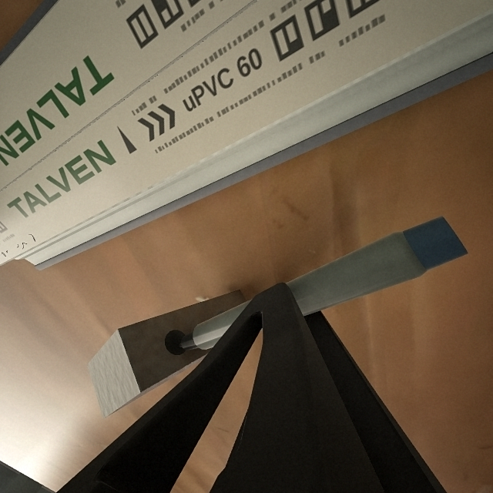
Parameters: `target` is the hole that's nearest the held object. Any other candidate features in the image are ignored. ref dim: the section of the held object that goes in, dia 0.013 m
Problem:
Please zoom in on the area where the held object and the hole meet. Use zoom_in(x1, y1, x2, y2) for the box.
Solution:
zoom_in(140, 280, 250, 390)
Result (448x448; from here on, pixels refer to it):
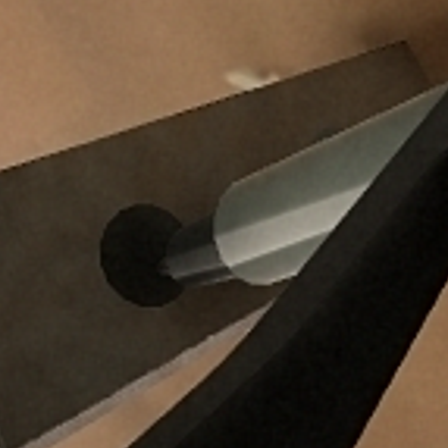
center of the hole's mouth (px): (148, 254)
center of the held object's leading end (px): (161, 268)
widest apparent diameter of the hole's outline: 106 px
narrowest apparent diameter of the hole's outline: 93 px
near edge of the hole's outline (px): (109, 284)
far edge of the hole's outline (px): (184, 226)
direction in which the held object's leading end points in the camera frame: [-0.68, 0.45, 0.58]
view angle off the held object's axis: 31°
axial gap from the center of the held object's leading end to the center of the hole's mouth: 0.1 cm
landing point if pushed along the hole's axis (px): (156, 272)
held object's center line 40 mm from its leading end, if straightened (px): (324, 140)
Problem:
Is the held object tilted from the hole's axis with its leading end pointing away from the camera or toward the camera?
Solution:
away
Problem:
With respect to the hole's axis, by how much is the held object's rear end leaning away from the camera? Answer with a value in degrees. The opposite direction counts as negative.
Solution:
-5
